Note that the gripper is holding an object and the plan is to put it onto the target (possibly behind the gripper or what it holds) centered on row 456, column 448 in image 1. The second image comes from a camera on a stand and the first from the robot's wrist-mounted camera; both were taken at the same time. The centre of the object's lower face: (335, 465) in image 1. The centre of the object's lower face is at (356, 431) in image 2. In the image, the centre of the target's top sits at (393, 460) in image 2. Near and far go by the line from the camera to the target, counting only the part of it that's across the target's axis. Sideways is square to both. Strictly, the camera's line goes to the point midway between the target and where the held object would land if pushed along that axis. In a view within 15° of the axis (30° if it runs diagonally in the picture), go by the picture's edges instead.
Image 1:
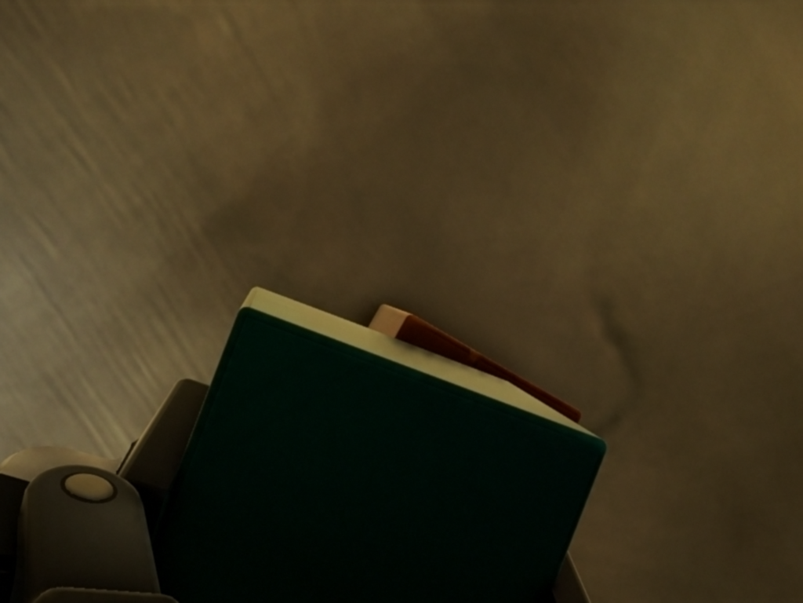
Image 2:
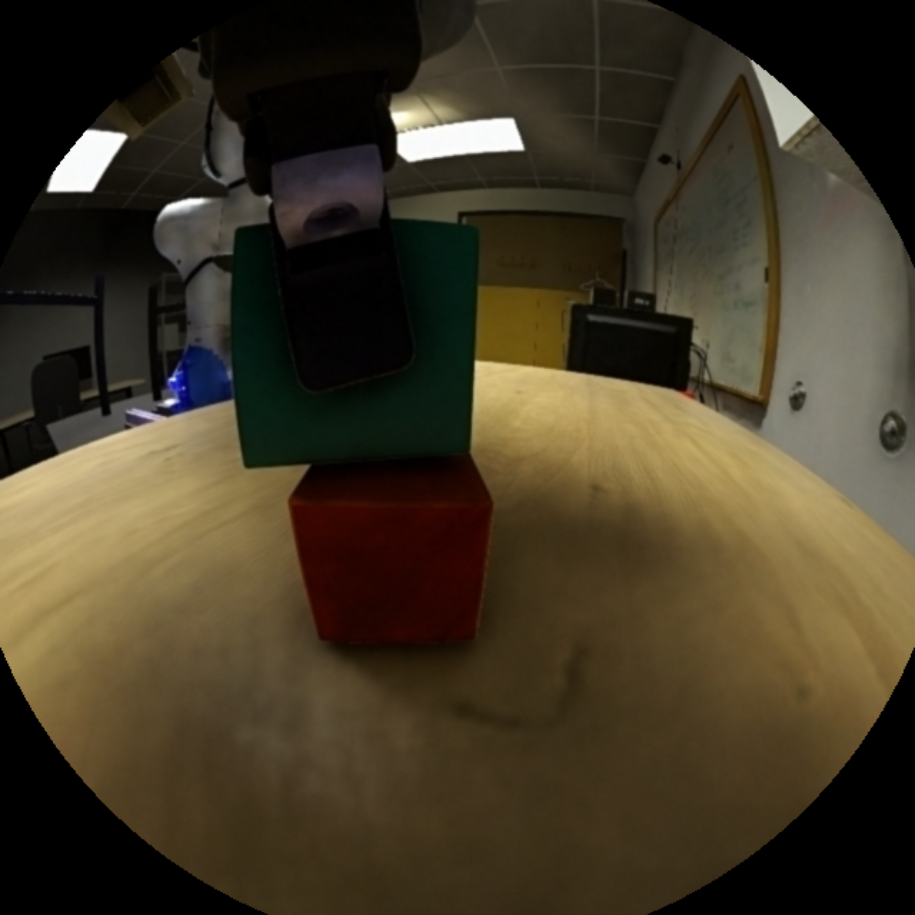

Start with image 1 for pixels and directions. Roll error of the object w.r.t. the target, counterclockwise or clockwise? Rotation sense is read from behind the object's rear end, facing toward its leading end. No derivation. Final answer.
counterclockwise
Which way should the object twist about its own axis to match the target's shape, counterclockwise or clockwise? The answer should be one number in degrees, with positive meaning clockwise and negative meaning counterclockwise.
+9
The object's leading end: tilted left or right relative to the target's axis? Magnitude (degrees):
right, 2°
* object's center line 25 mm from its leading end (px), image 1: (344, 506)
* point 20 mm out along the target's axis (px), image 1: (473, 483)
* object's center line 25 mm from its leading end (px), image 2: (353, 340)
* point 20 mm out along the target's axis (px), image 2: (393, 372)
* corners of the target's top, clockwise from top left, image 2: (328, 435), (465, 436), (497, 500), (283, 499)
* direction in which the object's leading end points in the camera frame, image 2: [-0.03, 0.94, 0.33]
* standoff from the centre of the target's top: 1.6 mm
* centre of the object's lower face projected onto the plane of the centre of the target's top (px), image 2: (356, 437)
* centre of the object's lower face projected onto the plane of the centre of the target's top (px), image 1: (334, 463)
